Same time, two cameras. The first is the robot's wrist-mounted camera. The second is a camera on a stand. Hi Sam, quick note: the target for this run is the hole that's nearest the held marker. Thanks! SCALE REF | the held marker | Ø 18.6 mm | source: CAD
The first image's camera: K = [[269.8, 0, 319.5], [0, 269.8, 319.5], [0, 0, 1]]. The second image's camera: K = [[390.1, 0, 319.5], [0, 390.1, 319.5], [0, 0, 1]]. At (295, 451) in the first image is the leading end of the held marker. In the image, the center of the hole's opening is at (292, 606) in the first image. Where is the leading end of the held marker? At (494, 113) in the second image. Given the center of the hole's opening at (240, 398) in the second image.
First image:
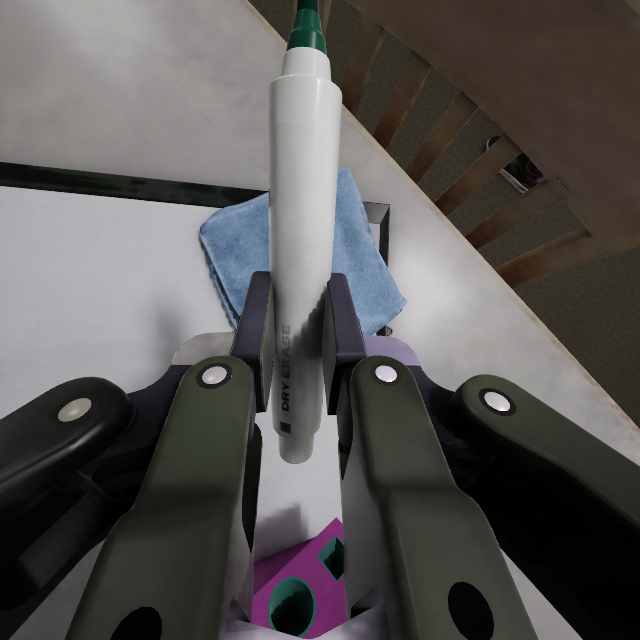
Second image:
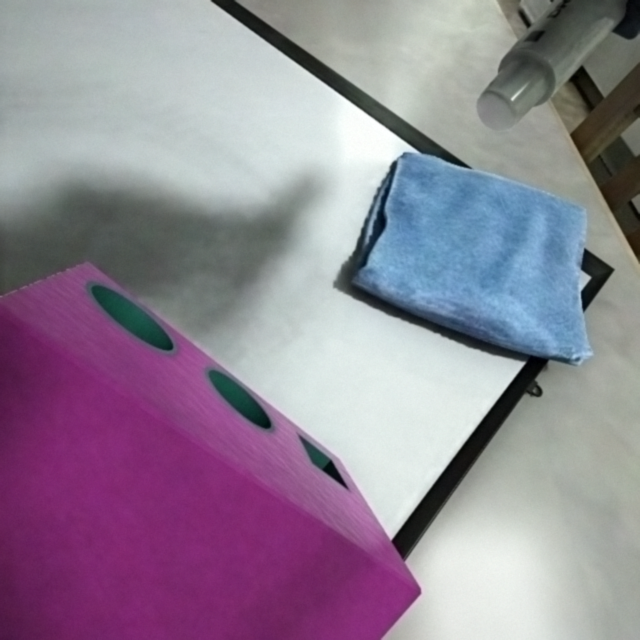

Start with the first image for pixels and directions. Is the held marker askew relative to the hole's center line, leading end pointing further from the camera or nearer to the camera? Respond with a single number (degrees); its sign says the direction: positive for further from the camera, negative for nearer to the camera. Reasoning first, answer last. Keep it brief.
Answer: Leading end at (295, 451)
50 mm back along its center line: (299, 332)
If it were straight, that would be at (302, 333)
The difference has a component of 1.1 px further from the camera
At about 1.21 px/mm, that's 1.1 / 1.21 = 0.9 mm
Its back end leans asin(0.9 / 50) = 1° that way, so its leading end points nearer to the camera
=> -1
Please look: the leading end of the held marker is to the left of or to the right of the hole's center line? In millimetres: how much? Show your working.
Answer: Leading end at (295, 451), hole at (292, 606)
Gap along the axis ≈ 107.7 mm
Pushed straight in, it lands at (286, 607)
Its miss has a component of 5.1 px to the left
Scale that way ≈ 1.9 px/mm
Offset = 5.1 / 1.9 = 2.7 mm
=> Left, 2.7 mm
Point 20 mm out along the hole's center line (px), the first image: (293, 583)
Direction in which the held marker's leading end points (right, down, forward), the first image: [-0.05, 0.94, 0.33]
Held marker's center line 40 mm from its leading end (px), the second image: (581, 17)
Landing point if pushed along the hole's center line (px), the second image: (233, 391)
